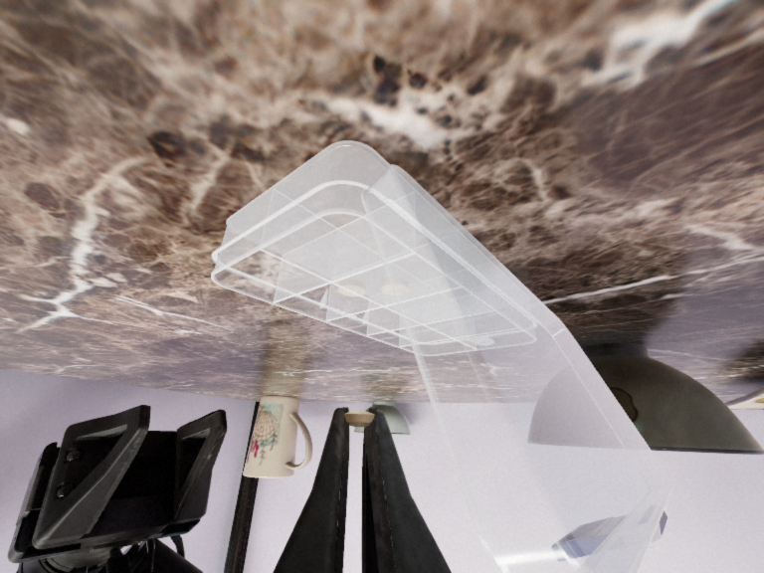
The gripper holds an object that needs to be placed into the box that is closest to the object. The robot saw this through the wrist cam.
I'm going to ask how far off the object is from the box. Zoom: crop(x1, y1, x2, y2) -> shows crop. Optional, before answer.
crop(290, 270, 460, 440)
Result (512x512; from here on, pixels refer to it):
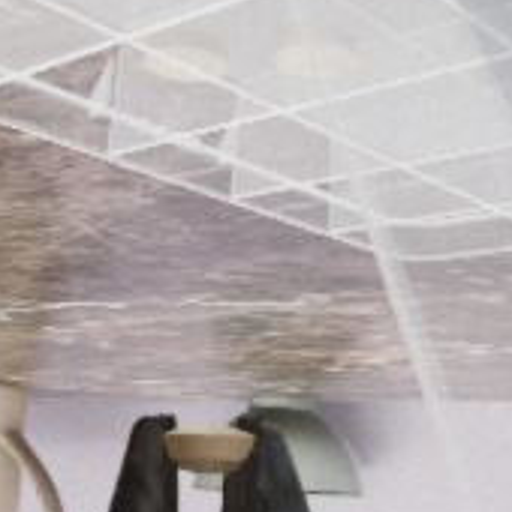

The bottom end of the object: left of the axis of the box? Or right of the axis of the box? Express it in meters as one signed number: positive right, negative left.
-0.0037

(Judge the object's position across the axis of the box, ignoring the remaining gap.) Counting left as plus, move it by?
-3.7 mm

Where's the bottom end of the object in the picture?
(209, 423)

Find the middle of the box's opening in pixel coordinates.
(253, 161)

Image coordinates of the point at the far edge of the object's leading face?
(209, 426)

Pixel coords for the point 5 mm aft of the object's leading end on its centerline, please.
(207, 467)

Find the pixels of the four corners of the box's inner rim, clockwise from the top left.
(111, 156), (282, 113), (396, 166), (230, 198)

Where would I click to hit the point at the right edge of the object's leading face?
(257, 424)

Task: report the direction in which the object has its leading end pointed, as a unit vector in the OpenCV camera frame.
[0.02, -0.92, 0.40]

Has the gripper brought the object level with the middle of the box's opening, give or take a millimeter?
no

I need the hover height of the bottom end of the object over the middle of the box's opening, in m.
0.0335 m

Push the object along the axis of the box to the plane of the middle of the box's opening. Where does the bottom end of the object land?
(225, 165)

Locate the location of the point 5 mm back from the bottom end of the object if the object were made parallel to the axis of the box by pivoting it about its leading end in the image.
(206, 467)
